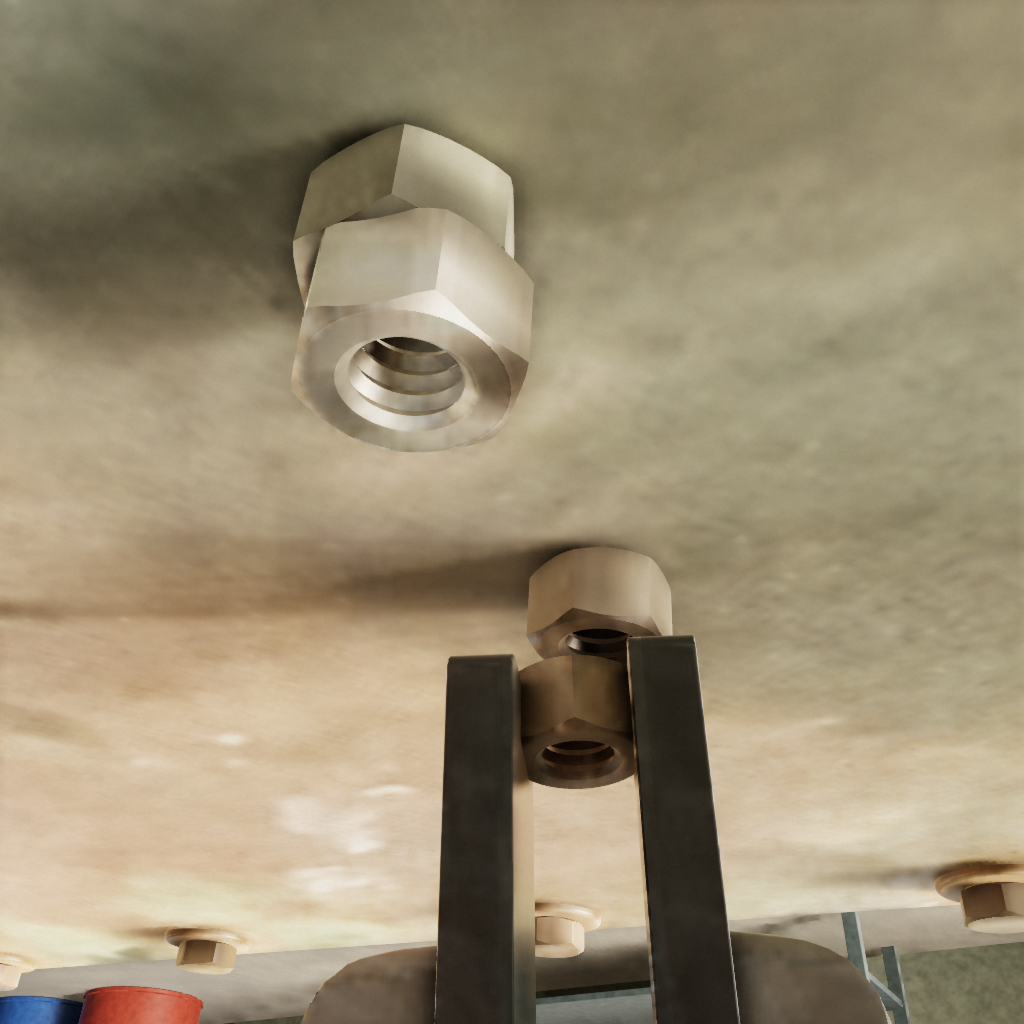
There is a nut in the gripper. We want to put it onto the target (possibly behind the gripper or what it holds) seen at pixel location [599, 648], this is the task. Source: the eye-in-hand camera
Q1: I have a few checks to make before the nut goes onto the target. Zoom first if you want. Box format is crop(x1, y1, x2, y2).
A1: crop(460, 490, 800, 830)
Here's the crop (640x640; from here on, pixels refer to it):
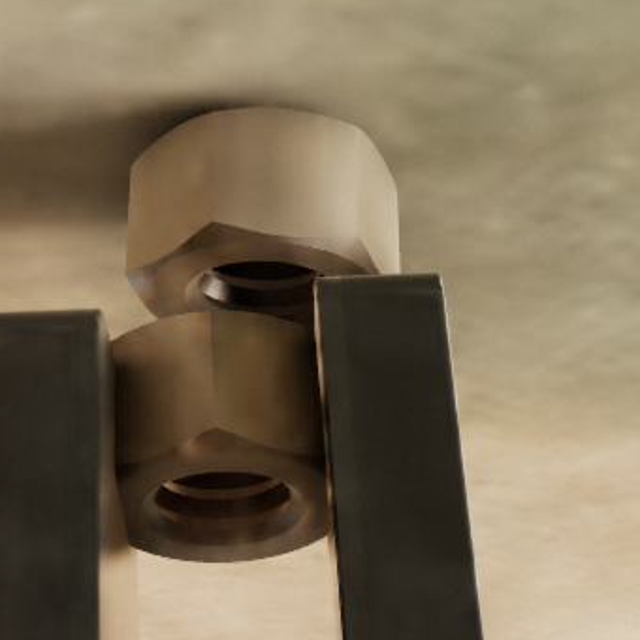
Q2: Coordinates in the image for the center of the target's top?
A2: (262, 298)
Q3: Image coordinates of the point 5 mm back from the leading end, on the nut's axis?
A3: (220, 449)
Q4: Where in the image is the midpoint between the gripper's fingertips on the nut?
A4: (216, 383)
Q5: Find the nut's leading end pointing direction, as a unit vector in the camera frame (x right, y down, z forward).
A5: [0.00, -0.77, 0.64]
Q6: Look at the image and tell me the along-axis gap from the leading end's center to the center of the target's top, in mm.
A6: 3.1 mm
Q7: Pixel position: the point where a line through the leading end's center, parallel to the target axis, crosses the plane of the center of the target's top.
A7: (217, 324)
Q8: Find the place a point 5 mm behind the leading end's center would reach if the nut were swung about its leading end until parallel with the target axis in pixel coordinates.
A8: (214, 452)
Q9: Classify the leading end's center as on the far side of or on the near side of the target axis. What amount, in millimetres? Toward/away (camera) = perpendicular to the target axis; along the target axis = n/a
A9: Far side, 3.5 mm
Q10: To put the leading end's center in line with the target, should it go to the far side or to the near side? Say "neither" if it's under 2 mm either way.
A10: Near side
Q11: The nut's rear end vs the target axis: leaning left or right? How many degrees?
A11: Right, 3 degrees
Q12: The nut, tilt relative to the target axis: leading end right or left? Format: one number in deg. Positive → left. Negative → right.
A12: 3
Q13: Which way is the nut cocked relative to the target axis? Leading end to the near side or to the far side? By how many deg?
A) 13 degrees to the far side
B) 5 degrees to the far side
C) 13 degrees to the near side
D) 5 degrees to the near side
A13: B
